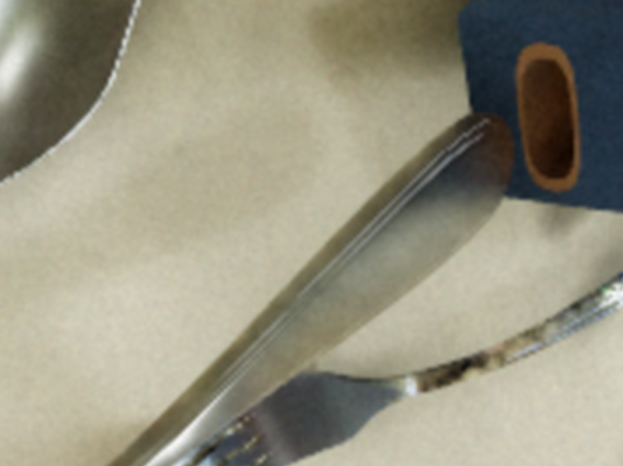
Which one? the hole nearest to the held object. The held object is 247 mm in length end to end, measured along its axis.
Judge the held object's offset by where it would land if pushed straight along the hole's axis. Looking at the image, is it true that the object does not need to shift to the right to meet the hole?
No

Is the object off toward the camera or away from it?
away

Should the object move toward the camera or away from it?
toward

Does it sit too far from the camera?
Yes.

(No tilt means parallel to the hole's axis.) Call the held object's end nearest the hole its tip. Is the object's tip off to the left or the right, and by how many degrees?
The right, 7°

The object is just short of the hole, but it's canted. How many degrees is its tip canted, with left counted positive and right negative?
-7°

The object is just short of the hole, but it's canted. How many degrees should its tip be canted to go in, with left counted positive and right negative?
+7°
